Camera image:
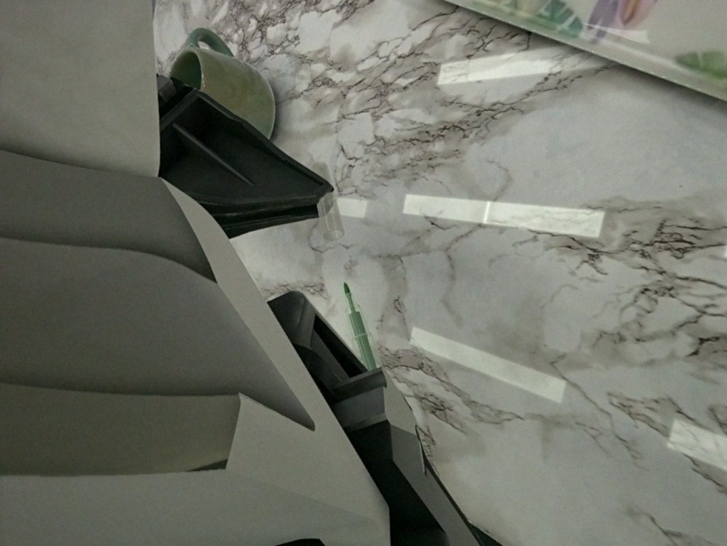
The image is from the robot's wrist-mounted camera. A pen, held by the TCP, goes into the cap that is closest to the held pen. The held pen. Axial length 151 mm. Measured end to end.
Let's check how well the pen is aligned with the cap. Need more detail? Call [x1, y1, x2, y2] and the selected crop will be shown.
[280, 190, 430, 340]
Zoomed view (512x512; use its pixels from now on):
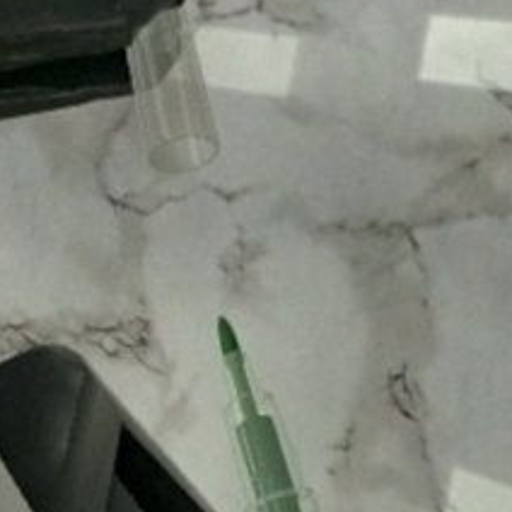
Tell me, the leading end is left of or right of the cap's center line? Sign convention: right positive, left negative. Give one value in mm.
0.1
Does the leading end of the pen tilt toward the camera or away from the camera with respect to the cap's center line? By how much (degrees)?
0°
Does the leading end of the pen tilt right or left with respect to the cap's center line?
left
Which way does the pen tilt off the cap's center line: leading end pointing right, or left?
left
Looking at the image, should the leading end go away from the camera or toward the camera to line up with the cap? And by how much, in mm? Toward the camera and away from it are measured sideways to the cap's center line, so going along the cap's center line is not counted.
toward, 6.5 mm
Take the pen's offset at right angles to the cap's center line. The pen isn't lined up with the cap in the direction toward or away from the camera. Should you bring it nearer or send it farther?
Nearer
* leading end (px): (220, 315)
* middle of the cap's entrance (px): (184, 154)
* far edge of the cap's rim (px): (187, 169)
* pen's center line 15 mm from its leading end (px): (251, 416)
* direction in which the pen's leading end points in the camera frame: [-0.29, -0.87, 0.39]
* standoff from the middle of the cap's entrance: 22.1 mm
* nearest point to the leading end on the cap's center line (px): (216, 297)
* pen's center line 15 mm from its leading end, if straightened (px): (243, 418)
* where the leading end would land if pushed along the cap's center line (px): (189, 176)
